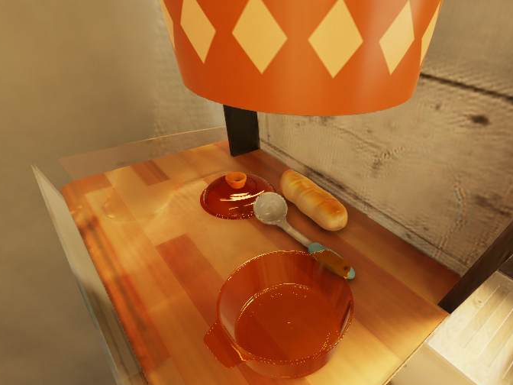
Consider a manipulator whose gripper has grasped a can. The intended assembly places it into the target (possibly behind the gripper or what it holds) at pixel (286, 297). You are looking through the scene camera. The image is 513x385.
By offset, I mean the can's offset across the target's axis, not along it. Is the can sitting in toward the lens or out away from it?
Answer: out
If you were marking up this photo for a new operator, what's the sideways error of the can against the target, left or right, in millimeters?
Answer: Right, 8 mm
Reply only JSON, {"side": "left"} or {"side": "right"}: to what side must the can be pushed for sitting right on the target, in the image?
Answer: {"side": "left"}
